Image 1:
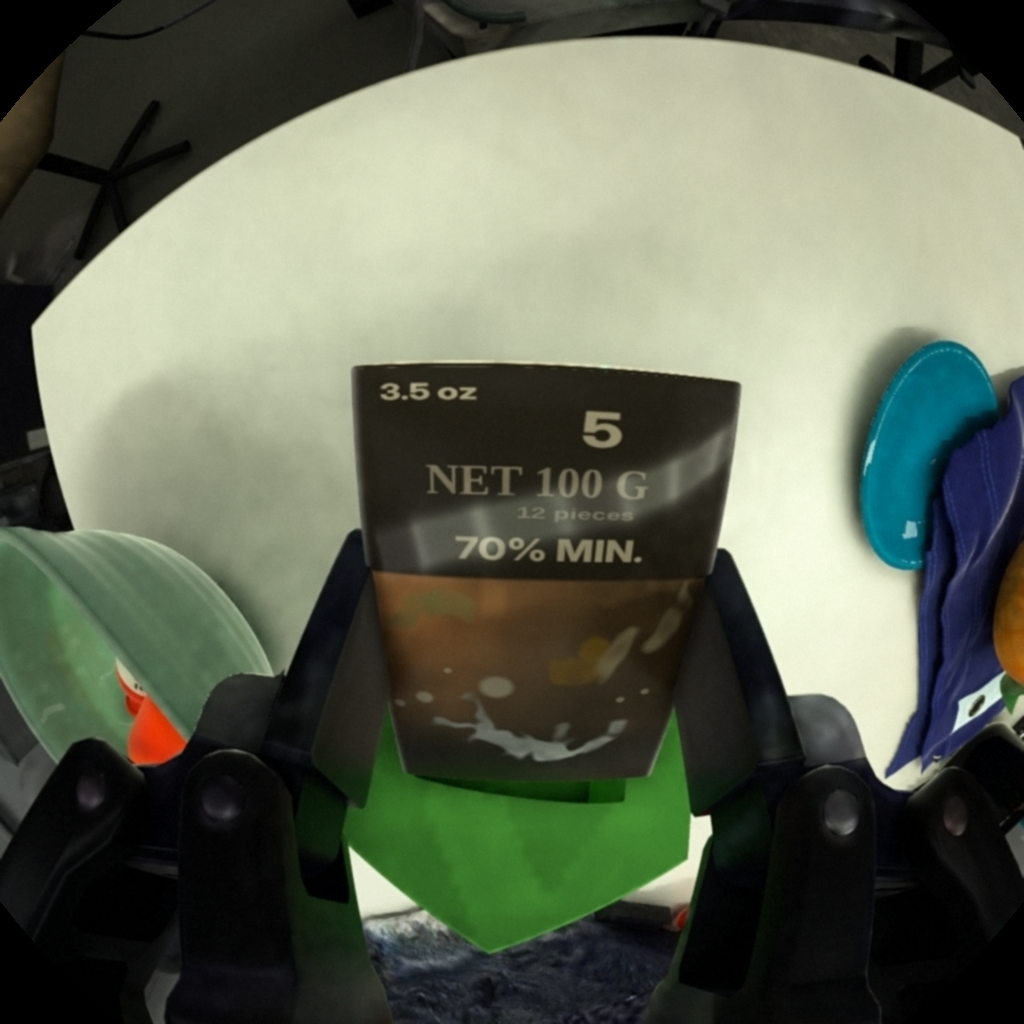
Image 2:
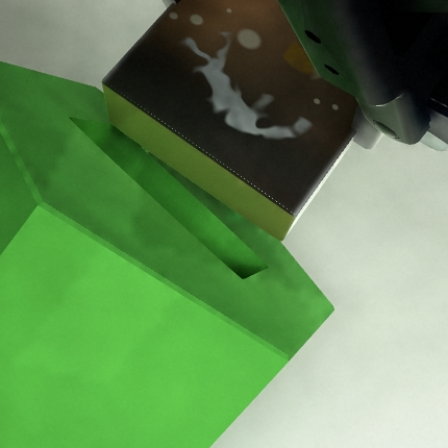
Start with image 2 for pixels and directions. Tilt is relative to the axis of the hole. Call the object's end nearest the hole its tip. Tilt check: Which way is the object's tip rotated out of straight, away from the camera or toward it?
The tip is rotated 32° toward the camera.
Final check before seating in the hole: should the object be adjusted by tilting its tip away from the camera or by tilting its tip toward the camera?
It should be adjusted by tilting its tip 32° away from the camera.
